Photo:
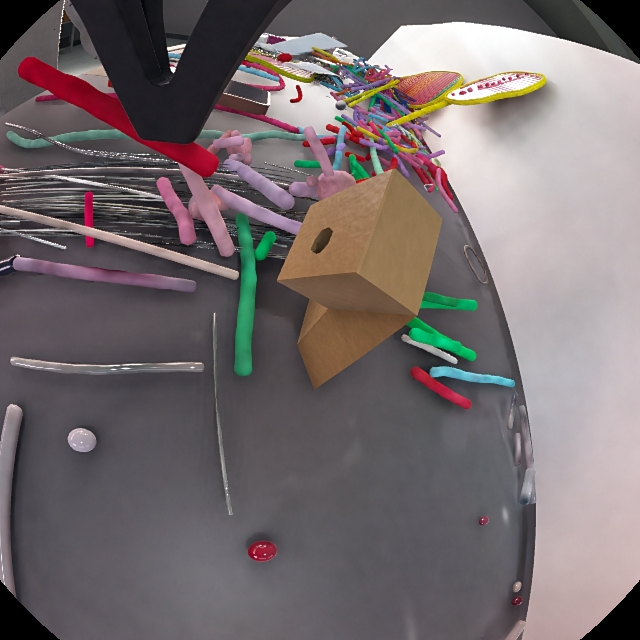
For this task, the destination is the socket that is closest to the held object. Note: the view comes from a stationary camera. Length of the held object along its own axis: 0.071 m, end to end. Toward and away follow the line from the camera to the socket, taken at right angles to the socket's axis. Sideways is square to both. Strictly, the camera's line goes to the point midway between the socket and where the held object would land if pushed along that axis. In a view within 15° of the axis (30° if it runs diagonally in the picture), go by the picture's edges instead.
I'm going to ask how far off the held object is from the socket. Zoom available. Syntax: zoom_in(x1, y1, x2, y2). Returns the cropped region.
zoom_in(180, 50, 420, 290)
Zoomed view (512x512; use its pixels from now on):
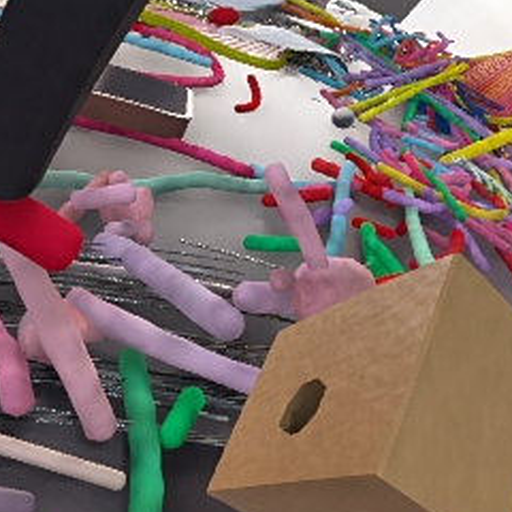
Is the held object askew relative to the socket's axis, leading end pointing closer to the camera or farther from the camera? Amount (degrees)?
farther, 2.6°
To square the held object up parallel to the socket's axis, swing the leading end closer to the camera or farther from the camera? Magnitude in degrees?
closer, 2.6°
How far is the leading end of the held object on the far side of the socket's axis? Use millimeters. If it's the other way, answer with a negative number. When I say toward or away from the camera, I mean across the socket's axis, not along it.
1.6
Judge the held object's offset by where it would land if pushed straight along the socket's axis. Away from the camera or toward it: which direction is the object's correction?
Toward the camera.
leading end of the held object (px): [77, 257]
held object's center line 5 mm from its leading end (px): [42, 235]
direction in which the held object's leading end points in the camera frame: [0.71, 0.40, 0.58]
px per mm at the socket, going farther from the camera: 3.1
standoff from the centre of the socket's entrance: 34.5 mm
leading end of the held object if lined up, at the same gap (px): [71, 265]
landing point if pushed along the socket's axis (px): [302, 397]
